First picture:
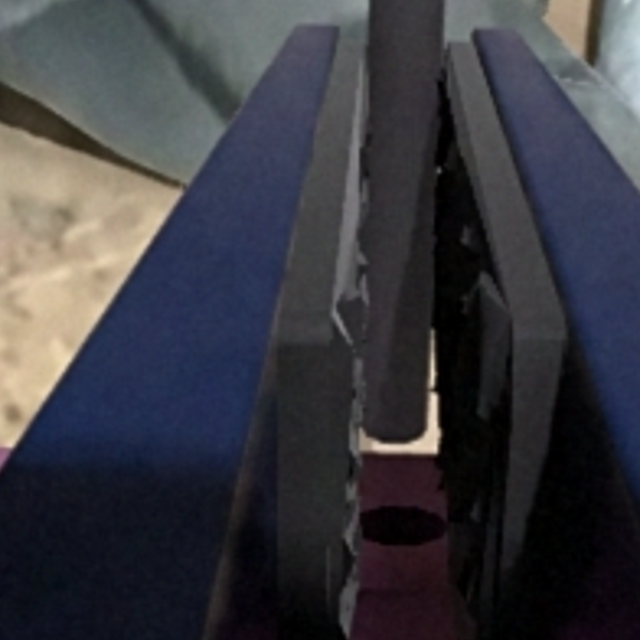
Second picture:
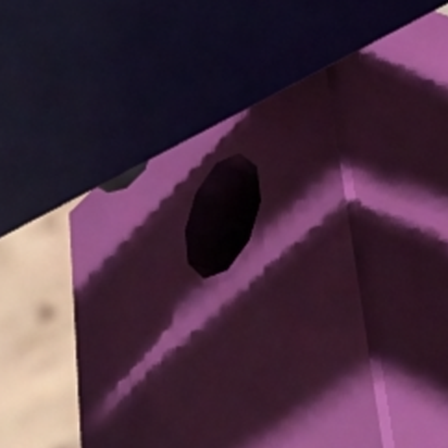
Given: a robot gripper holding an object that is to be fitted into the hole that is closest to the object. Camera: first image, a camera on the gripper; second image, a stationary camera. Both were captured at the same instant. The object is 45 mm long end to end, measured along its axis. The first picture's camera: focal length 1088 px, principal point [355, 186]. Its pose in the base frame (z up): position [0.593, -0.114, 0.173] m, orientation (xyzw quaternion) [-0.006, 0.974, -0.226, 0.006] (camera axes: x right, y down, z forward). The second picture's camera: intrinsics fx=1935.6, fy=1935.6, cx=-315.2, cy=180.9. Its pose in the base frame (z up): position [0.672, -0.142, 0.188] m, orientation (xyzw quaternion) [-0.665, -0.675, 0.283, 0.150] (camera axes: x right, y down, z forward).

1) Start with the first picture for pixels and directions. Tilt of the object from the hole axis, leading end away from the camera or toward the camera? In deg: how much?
13 deg away
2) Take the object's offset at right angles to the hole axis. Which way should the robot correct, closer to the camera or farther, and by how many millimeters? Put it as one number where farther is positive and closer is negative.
+4.1 mm
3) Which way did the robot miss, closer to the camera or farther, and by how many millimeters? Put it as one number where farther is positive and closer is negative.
-4.1 mm
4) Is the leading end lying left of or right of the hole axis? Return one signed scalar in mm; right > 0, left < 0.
-0.5
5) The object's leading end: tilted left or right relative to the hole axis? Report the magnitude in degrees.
1 deg left
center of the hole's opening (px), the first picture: [398, 525]
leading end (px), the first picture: [394, 427]
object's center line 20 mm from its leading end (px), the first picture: [400, 212]
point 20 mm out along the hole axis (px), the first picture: [401, 311]
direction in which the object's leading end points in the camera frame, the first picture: [-0.01, 0.95, 0.31]
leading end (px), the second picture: [124, 153]
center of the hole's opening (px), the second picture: [221, 215]
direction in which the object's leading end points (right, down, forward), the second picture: [0.82, 0.38, 0.42]
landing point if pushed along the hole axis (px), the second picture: [255, 193]
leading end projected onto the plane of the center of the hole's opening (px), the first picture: [393, 543]
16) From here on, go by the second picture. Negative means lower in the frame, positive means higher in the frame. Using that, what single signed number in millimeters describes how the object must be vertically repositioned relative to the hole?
-2.2 mm
